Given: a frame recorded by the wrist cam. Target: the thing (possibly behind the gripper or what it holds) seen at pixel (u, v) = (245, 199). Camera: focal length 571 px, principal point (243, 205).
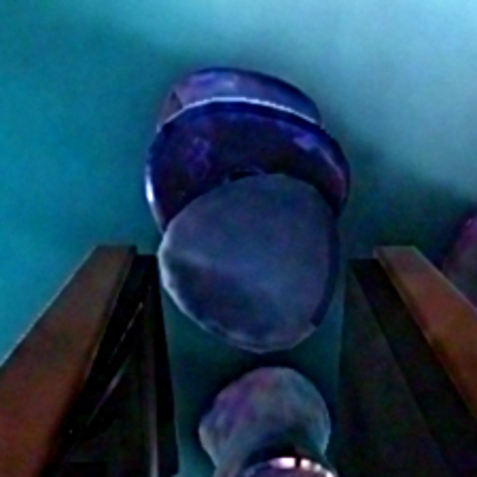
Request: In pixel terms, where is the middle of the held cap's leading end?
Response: (254, 261)
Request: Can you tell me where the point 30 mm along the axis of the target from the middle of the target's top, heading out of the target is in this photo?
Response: (267, 377)
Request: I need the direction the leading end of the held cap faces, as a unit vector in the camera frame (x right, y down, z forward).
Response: [-0.03, -0.12, 0.99]
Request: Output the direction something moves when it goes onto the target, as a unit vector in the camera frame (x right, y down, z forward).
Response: [-0.05, -0.39, 0.92]
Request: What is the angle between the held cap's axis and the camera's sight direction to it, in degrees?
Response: 12.9
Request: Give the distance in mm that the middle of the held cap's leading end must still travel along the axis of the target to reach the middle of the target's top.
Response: 3.3 mm
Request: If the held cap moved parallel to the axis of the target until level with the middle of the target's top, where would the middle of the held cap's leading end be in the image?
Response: (252, 247)
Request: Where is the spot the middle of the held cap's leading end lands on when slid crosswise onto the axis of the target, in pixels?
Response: (246, 211)
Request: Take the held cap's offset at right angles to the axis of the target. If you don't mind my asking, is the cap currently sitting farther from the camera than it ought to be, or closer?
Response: farther
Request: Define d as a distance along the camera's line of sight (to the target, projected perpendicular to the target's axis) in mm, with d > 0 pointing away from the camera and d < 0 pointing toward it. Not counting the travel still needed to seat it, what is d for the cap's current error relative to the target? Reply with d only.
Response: 6.2
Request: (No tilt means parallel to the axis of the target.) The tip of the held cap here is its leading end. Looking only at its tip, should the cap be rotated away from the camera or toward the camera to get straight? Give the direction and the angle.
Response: Toward the camera, 16.2°
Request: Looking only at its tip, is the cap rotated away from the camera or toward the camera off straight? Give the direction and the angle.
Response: Away from the camera, 16.2°
